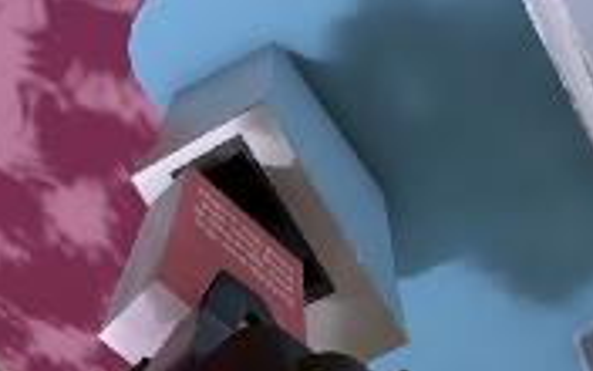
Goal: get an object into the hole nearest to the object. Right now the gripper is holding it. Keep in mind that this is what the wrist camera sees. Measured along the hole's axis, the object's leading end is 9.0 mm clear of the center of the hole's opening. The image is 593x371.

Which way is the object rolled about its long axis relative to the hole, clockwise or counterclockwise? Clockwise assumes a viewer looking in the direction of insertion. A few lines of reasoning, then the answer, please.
Across its leading end, its midline runs from (168, 185) to (281, 282)
Matched to the hole, that would run from (184, 173) to (265, 293)
So it's rolled about 15° counterclockwise
Answer: counterclockwise

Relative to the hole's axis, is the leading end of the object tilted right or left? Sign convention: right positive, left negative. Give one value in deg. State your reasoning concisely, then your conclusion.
Leading end at (226, 235)
20 mm back along its center line: (221, 266)
If it were straight, that would be at (217, 261)
The difference has a component of 5.3 px right
At about 3.55 px/mm, that's 5.3 / 3.55 = 1.5 mm
Its back end leans asin(1.5 / 20) = 4° that way, so its leading end points left
Answer: -4

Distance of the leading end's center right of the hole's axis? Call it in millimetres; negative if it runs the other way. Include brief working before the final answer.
Leading end at (226, 235), hole at (253, 232)
Gap along the axis ≈ 9.0 mm
Pushed straight in, it lands at (229, 224)
Its miss has a component of 25.6 px left
Scale that way ≈ 3.14 px/mm
Offset = 25.6 / 3.14 = 8.2 mm
Answer: -8.2

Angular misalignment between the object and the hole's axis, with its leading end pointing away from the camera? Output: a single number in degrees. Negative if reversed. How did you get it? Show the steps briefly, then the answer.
If it were straight, the object would be seen about 23° from end-on
It's seen about 26° from end-on
Its back end leans 26 - 23 = 3° farther from the camera, so its leading end points closer to the camera
Answer: -3

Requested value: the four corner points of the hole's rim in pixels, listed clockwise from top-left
(184, 183), (242, 150), (322, 280), (264, 310)

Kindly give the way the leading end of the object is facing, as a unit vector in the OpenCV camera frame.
[0.03, -0.31, 0.95]

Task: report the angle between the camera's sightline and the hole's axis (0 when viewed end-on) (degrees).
22
